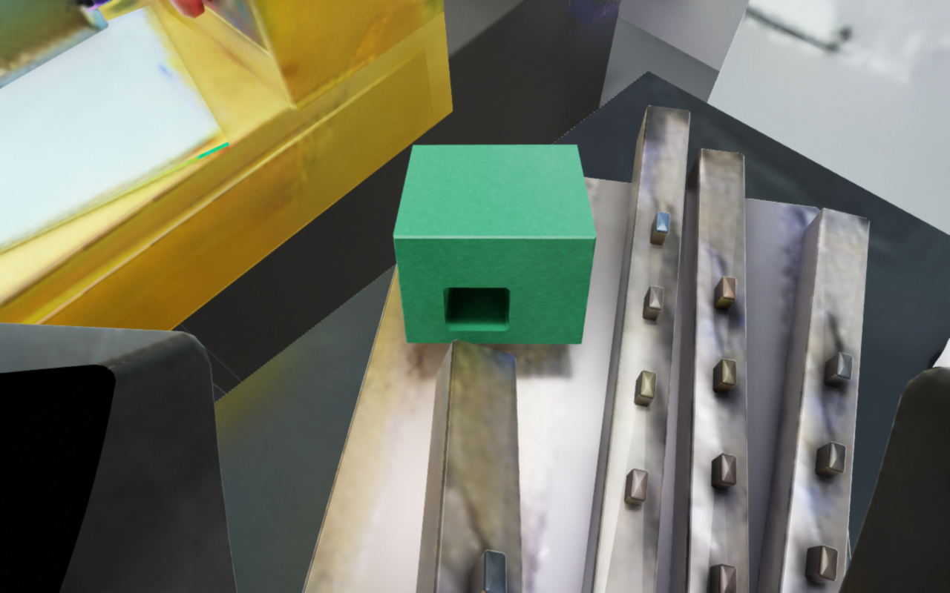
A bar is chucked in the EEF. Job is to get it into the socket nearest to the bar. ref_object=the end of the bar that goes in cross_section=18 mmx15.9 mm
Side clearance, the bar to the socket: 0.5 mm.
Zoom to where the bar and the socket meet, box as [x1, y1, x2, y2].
[270, 123, 740, 593]
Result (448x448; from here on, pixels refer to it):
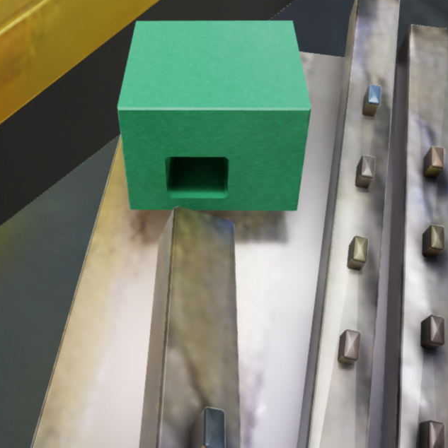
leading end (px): [196, 228]
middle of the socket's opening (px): [197, 178]
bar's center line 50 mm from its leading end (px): [190, 395]
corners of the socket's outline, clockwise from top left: [164, 156], [229, 157], [227, 198], [167, 197]
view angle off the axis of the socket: 42°
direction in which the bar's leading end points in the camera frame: [0.03, -0.67, 0.75]
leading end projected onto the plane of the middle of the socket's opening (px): [197, 188]
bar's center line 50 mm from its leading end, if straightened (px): [190, 393]
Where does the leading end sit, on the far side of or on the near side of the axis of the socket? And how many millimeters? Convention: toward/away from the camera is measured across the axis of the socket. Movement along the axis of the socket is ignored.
far side, 4.4 mm
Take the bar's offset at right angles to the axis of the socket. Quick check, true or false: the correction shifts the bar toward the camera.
True
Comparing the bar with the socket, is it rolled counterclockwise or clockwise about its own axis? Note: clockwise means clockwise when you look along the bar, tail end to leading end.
clockwise
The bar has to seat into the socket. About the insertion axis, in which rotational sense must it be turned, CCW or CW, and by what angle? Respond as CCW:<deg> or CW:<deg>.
CCW:20
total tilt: 1°
